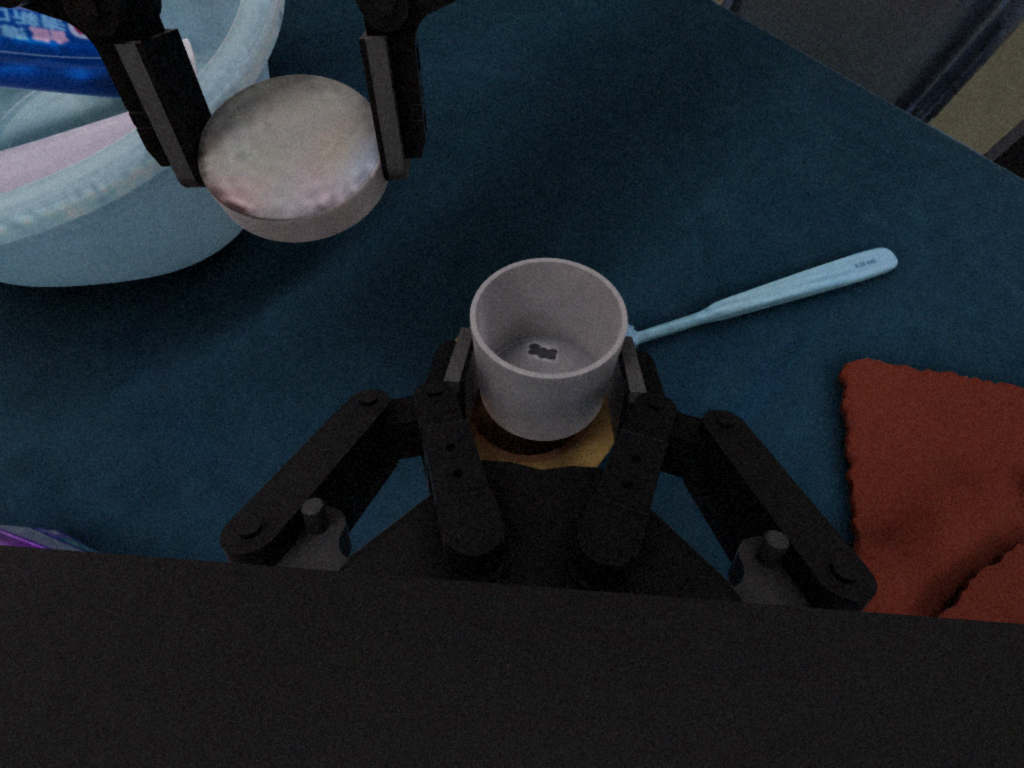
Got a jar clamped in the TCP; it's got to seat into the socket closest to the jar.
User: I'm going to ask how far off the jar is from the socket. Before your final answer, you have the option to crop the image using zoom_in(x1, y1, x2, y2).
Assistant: zoom_in(400, 270, 630, 500)
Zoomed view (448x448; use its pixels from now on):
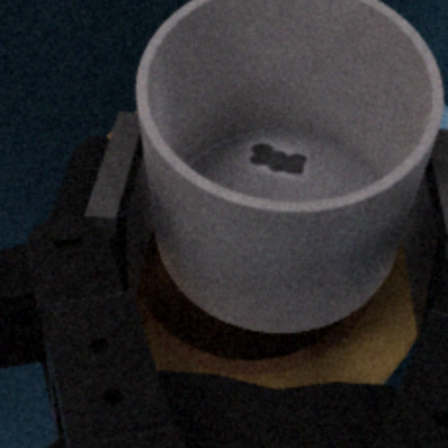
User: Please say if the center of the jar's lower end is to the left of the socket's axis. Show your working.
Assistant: Bottom at (276, 229), socket at (248, 242)
Gap along the axis ≈ 8.1 mm
Pushed straight in, it lands at (273, 243)
Its miss has a component of 25.5 px to the right
Scale that way ≈ 4.78 px/mm
Offset = 25.5 / 4.78 = 5.3 mm
Final answer: No
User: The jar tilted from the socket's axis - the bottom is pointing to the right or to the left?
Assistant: Right
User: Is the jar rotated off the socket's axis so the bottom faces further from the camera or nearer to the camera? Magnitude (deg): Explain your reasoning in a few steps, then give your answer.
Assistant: If it were straight, the jar would be seen about 21° from end-on
It's seen about 33° from end-on
Its top leans 33 - 21 = 12° further from the camera, so its bottom points nearer to the camera
Final answer: 12° nearer
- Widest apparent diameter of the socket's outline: 241 px
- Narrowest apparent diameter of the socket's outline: 225 px
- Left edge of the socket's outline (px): (129, 227)
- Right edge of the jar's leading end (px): (394, 242)
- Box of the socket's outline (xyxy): [127, 133, 368, 360]
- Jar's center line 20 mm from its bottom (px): (281, 171)
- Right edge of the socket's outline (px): (368, 257)
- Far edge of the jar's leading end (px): (287, 136)
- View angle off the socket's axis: 20°
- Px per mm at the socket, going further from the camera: 4.5
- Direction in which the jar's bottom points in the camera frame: [0.00, 0.54, 0.84]
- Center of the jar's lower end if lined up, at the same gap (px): (249, 228)
